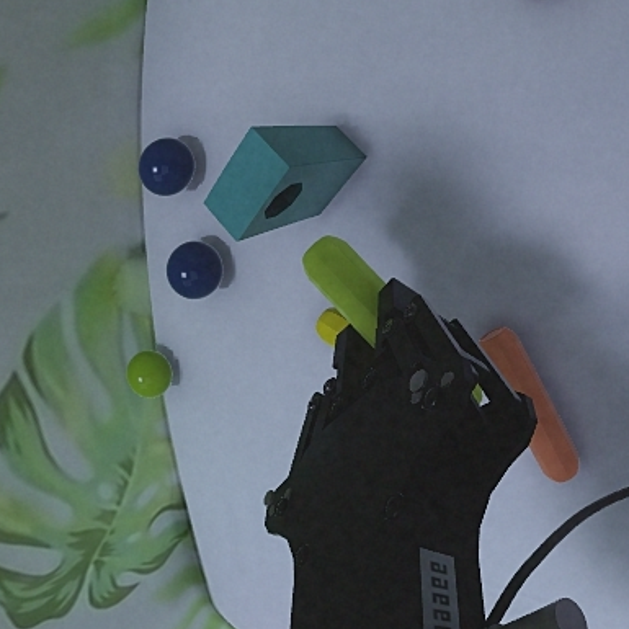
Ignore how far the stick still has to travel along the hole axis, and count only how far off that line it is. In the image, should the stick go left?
No
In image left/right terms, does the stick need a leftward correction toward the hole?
No
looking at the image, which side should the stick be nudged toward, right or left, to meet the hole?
right
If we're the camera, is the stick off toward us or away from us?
toward us
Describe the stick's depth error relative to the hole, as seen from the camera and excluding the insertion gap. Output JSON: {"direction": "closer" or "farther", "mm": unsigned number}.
{"direction": "closer", "mm": 10}
